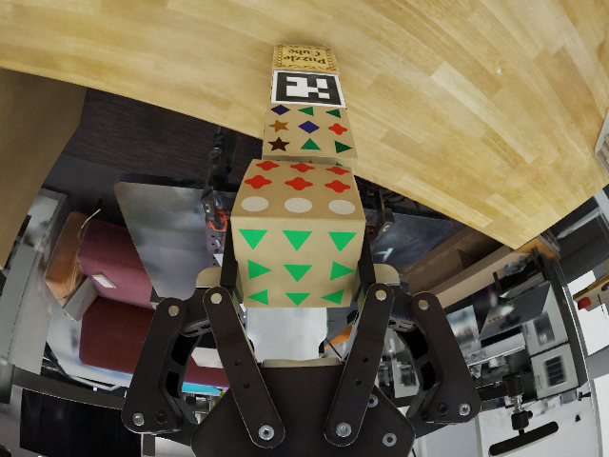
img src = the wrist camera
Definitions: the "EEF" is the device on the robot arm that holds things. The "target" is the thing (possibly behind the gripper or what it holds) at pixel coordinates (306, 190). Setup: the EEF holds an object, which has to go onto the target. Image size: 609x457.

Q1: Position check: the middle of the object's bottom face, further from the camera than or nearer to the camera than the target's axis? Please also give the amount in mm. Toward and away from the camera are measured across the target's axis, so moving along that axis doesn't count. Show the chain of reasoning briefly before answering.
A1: Leading end at (296, 204), target at (306, 190)
Gap along the axis ≈ 14.8 mm
Pushed straight on, it lands at (296, 186)
Its miss has a component of 3.8 px nearer to the camera
Scale that way ≈ 1.06 px/mm
Offset = 3.8 / 1.06 = 3.6 mm
So: nearer, 3.6 mm
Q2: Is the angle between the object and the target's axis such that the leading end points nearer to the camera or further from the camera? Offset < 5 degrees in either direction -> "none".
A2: further
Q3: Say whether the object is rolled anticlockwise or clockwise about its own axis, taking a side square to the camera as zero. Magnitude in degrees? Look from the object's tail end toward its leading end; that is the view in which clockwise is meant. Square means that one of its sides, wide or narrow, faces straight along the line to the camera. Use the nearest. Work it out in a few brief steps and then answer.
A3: Across its leading end, its midline runs from (249, 201) to (343, 208)
Square to the camera, that would run from (249, 206) to (343, 203)
So it's rolled about 7° clockwise
So: clockwise, 7 degrees
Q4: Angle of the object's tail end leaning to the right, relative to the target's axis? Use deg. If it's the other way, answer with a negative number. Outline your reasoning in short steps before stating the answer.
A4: Leading end at (296, 204)
50 mm back along its center line: (298, 260)
If it were straight, that would be at (298, 280)
The difference has a component of 1.2 px to the right
At about 2.04 px/mm, that's 1.2 / 2.04 = 0.6 mm
Its tail end leans asin(0.6 / 50) = 1° that way, so its leading end points to the left
So: 1
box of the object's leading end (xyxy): [249, 158, 351, 243]
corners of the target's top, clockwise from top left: (261, 154), (359, 159), (341, 217), (262, 215)
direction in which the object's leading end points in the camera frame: [-0.04, -0.59, 0.81]
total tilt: 19 degrees
